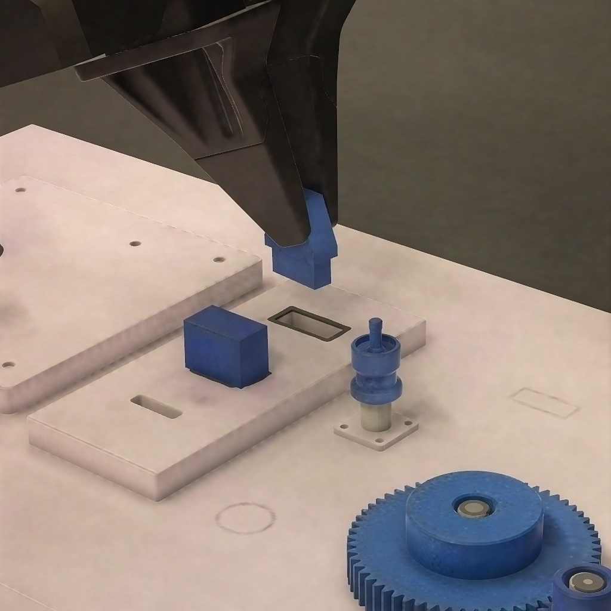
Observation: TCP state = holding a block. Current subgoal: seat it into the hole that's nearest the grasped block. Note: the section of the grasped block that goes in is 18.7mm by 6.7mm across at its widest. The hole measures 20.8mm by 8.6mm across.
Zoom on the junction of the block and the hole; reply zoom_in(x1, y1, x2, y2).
zoom_in(240, 240, 380, 380)
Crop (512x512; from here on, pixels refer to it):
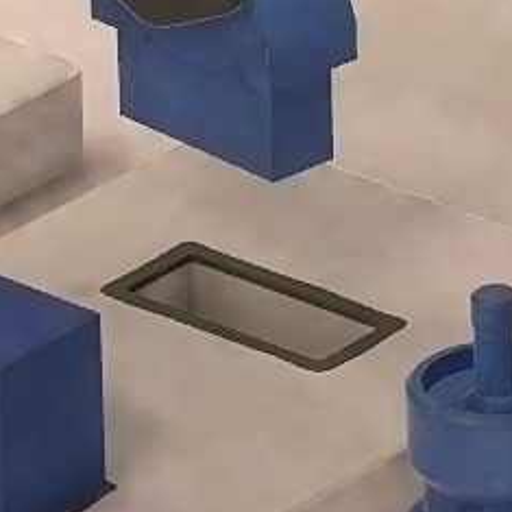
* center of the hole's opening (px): [254, 306]

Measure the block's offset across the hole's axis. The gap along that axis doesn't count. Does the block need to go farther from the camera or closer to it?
Closer to the camera, by 2.0 mm.

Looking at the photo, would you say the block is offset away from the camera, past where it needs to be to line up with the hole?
Yes

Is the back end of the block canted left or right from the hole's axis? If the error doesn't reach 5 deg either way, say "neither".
neither

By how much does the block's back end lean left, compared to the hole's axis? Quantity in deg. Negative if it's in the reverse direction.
0
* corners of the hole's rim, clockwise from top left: [123, 289], [191, 252], [387, 324], [319, 362]
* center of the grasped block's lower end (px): [226, 137]
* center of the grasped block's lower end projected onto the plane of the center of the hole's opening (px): [228, 296]
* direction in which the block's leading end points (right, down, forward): [0.02, 0.90, 0.43]
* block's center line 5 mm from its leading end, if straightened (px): [225, 80]

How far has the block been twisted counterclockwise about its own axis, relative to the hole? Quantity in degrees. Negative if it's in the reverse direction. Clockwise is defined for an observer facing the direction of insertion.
-8

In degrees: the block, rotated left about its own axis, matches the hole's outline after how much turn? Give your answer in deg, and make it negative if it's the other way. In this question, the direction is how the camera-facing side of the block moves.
-8
